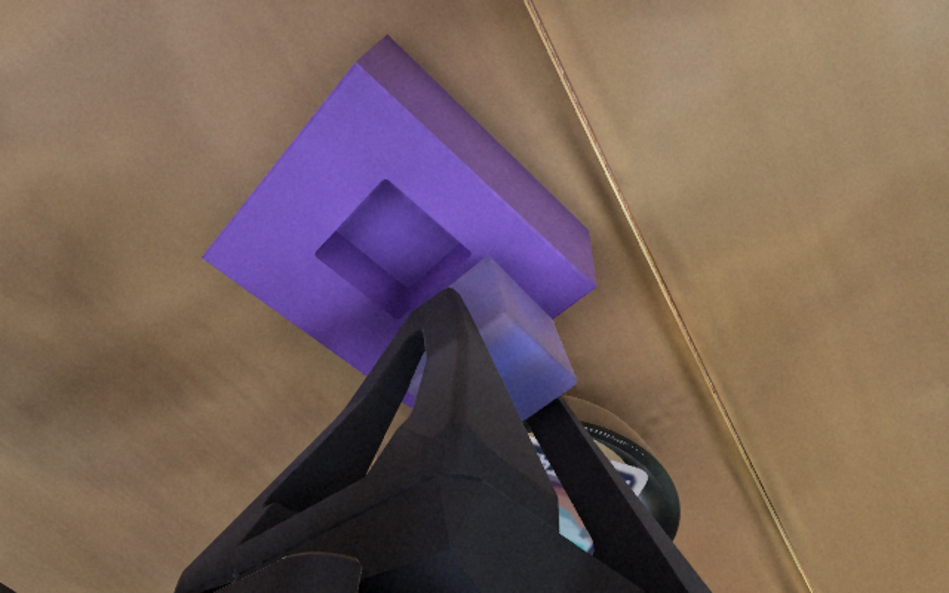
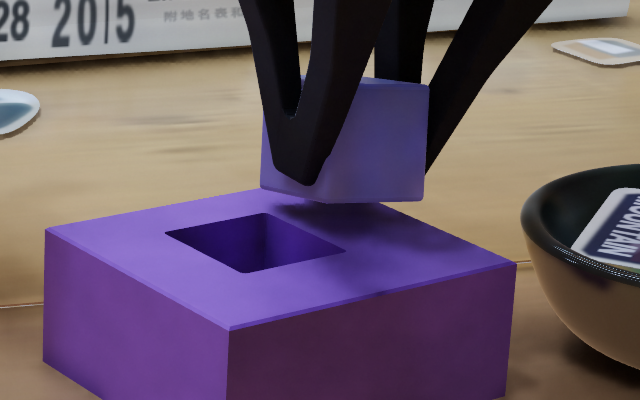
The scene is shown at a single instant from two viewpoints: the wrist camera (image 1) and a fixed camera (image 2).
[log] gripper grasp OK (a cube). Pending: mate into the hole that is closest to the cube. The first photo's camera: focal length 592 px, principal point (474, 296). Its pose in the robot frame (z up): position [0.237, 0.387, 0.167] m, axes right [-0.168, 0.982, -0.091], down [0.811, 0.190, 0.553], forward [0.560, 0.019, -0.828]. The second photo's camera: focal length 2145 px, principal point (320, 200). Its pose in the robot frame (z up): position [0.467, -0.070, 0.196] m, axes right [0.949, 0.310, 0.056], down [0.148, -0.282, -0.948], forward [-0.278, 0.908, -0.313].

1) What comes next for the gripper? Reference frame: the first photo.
Swing the cube's tail end 11 deg left and 5 deg farther from the camera, pivoting on its leading end. Roll it 6 deg counterclockwise, as seen from its tail end. Move the cube 26.8 mm left and 9.7 mm closer to the camera. Then guide it straight in.
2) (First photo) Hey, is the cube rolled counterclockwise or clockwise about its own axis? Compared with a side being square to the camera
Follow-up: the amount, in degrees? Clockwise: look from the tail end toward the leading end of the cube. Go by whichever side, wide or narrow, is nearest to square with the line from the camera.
counterclockwise, 30 deg
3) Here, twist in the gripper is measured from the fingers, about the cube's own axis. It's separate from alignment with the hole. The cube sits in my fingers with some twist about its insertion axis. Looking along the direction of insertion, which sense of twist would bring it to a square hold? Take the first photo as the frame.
Counterclockwise
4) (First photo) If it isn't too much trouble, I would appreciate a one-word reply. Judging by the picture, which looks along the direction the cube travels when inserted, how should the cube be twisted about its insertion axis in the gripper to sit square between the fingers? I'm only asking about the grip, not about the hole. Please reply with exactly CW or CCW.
CCW
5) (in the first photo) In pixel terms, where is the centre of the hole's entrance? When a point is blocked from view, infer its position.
(391, 254)
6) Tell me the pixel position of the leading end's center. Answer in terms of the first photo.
(478, 320)
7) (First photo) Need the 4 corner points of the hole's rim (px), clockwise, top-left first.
(385, 177), (473, 254), (397, 320), (312, 254)
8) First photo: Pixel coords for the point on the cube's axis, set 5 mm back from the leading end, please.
(481, 331)
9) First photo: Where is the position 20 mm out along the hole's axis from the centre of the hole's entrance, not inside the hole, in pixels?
(374, 296)
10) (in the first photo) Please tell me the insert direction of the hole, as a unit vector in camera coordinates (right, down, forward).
[0.09, -0.55, 0.83]
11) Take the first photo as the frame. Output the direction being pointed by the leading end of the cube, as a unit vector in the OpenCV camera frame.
[-0.11, -0.52, 0.85]
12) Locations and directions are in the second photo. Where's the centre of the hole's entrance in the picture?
(255, 241)
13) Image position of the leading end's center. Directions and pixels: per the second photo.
(340, 195)
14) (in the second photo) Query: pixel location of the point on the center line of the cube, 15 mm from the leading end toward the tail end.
(343, 132)
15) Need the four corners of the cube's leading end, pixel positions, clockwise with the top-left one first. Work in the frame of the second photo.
(257, 189), (355, 187), (425, 202), (325, 204)
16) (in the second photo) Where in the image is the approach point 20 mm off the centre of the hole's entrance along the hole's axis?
(259, 158)
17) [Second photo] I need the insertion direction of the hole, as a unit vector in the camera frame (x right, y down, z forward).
[-0.06, 0.95, 0.31]
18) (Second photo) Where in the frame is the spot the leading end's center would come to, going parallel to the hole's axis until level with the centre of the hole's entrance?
(339, 217)
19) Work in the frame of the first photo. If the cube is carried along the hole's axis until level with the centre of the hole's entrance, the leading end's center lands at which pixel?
(480, 309)
